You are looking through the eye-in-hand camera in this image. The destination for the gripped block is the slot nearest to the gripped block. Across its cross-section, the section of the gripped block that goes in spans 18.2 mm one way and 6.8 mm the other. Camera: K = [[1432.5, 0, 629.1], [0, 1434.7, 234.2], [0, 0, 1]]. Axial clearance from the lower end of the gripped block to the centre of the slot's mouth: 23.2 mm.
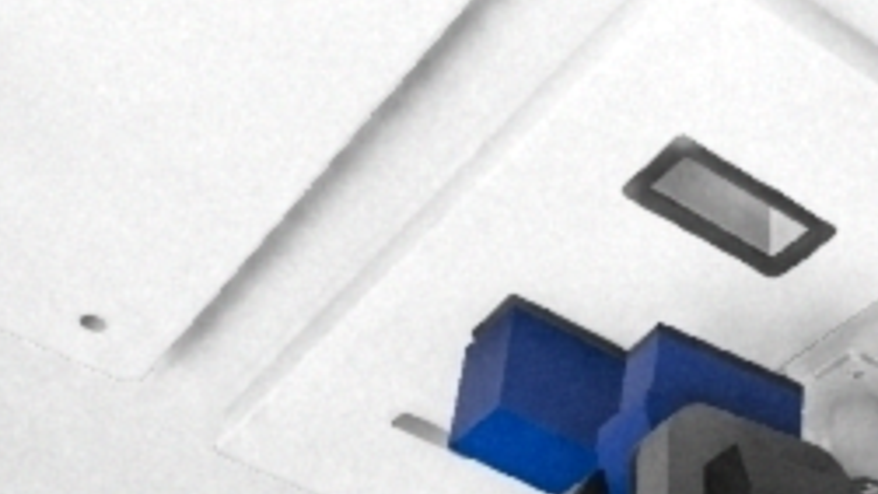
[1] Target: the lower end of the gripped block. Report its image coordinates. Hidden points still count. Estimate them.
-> [716, 367]
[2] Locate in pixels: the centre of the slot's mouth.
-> [730, 211]
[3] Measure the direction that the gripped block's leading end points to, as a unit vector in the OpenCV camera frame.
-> [0.11, -0.77, 0.63]
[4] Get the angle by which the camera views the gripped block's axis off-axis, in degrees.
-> 56.0
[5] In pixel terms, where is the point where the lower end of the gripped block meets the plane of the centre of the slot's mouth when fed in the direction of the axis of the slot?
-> [721, 210]
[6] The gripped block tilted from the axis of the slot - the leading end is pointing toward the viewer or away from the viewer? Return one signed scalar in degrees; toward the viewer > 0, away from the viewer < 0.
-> +3.2
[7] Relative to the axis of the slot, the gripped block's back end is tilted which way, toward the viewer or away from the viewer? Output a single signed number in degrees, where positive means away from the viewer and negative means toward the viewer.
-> +3.2
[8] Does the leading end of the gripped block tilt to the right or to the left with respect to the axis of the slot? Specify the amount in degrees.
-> 2.5 degrees right
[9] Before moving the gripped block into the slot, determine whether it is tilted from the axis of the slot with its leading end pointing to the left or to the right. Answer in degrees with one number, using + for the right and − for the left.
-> +2.5
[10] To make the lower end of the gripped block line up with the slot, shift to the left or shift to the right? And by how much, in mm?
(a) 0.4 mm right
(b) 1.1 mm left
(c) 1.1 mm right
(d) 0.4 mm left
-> c
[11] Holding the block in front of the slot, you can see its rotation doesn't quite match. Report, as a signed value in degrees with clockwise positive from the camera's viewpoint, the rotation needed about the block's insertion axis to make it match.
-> +6.3 degrees
